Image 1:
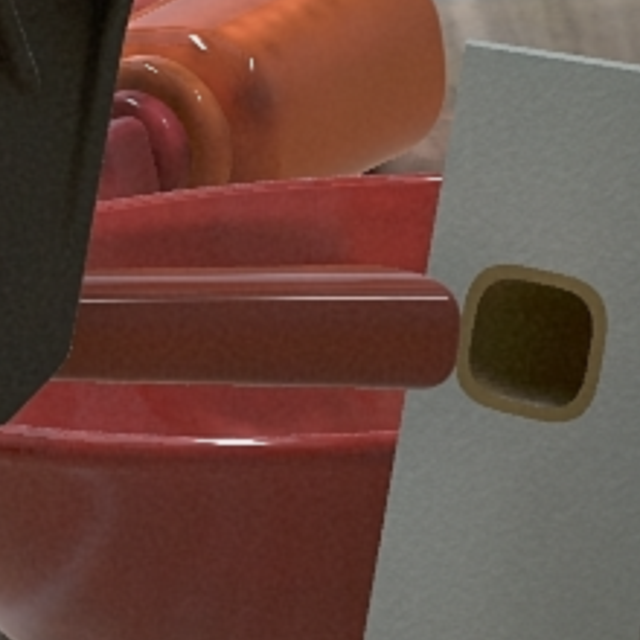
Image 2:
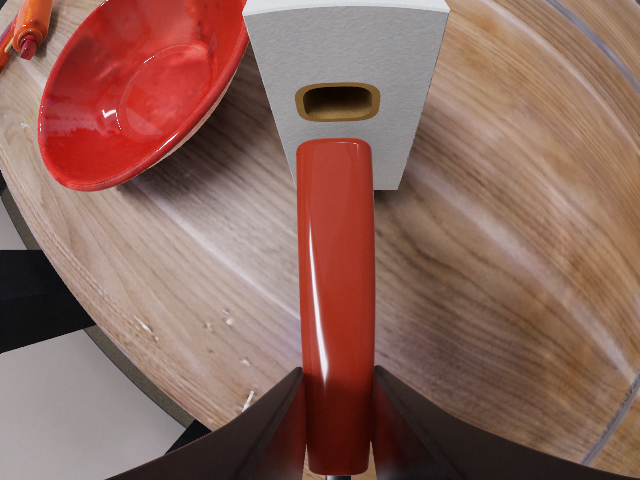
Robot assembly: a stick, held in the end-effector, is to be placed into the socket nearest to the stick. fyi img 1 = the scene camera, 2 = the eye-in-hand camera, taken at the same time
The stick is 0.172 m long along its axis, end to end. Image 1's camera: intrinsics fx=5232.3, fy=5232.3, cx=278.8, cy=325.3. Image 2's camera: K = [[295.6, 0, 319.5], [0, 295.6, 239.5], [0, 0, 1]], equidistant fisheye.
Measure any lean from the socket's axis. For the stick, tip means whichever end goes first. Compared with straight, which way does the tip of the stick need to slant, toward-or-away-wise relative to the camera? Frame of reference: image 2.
Away from the camera

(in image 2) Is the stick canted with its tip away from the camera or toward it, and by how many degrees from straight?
Tip toward the camera, 6°

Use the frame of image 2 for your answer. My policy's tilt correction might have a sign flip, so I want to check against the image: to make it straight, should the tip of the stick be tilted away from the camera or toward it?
The tip should be tilted away from the camera.

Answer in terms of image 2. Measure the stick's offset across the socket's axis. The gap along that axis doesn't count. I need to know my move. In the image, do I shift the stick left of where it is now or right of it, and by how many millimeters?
Right of it, 1.6 mm

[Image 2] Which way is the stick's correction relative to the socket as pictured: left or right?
Right
